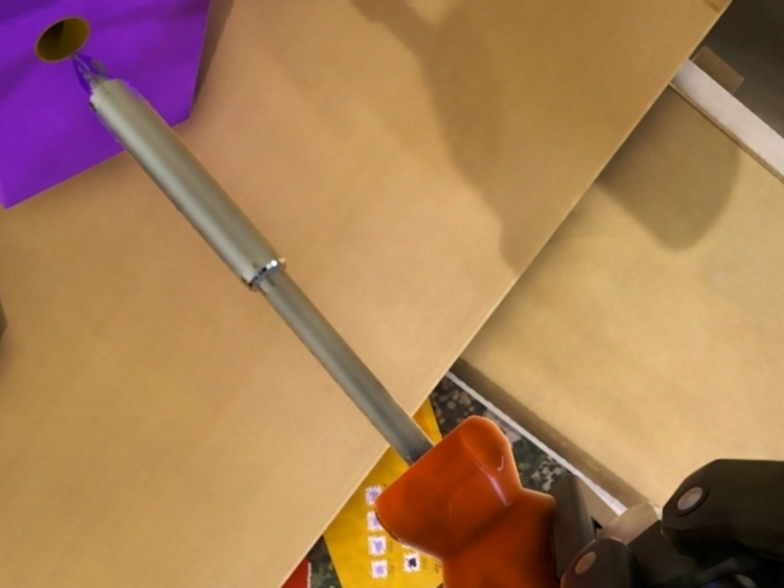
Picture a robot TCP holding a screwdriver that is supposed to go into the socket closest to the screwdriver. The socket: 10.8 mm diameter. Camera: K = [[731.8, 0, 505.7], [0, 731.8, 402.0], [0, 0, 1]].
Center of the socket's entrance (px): (62, 39)
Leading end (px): (72, 52)
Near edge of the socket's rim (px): (51, 26)
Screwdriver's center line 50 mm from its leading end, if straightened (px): (252, 253)
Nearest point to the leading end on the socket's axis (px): (80, 59)
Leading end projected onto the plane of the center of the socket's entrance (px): (54, 33)
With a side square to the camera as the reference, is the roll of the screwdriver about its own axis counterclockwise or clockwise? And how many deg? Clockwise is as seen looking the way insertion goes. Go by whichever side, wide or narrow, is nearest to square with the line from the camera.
Clockwise, 24 degrees
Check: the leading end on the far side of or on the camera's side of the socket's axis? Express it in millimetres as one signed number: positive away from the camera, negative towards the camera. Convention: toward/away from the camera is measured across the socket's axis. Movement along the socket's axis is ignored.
-3.1
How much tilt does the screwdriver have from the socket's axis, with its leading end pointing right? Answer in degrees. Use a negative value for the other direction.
1
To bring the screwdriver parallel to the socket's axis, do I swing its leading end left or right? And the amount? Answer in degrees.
Left, 1 degree
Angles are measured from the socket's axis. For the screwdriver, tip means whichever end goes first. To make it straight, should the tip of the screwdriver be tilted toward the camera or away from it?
The tip should be tilted 8° toward the camera.
